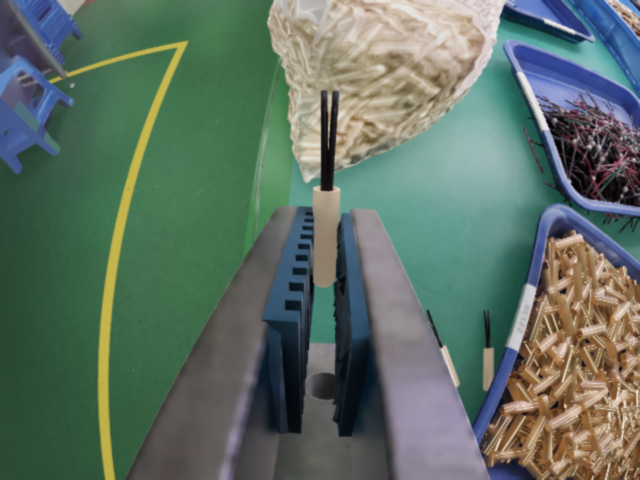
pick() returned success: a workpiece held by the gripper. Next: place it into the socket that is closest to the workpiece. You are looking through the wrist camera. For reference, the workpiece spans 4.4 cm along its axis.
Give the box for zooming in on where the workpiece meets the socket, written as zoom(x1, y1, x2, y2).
zoom(160, 160, 480, 480)
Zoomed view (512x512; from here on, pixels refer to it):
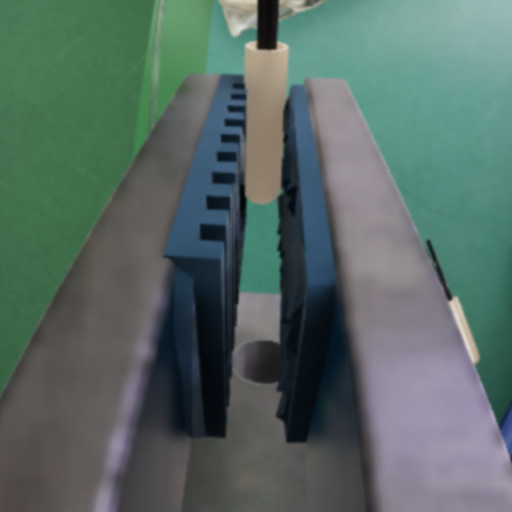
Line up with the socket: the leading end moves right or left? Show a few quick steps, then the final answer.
Leading end at [261, 197], socket at [264, 361]
Gap along the axis ≈ 31.2 mm
Pushed straight in, it lands at [252, 351]
Its miss has a component of 13.1 px left
Scale that way ≈ 5.62 px/mm
Offset = 13.1 / 5.62 = 2.3 mm
Answer: right
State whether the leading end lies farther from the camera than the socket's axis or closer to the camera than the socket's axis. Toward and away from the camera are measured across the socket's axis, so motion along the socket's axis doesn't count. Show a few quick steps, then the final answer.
Leading end at [261, 197], socket at [264, 361]
Gap along the axis ≈ 31.2 mm
Pushed straight in, it lands at [252, 351]
Its miss has a component of 8.3 px farther from the camera
Scale that way ≈ 3.73 px/mm
Offset = 8.3 / 3.73 = 2.2 mm
Answer: farther
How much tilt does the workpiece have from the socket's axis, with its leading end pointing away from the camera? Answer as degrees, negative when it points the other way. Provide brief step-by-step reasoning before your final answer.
If it were straight, the workpiece would be seen about 65° from end-on
It's seen about 59° from end-on
Its back end leans 65 - 59 = 6° closer to the camera, so its leading end points farther from the camera
Answer: 6
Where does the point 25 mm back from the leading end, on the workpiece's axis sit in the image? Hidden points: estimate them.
[267, 31]
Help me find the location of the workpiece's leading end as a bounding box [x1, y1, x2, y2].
[242, 188, 279, 207]
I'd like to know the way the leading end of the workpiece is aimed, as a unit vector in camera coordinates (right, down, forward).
[-0.03, 0.92, 0.39]
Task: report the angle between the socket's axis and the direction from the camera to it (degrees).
46 deg
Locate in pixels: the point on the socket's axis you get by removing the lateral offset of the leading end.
[276, 204]
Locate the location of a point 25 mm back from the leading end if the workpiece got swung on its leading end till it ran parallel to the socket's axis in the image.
[270, 28]
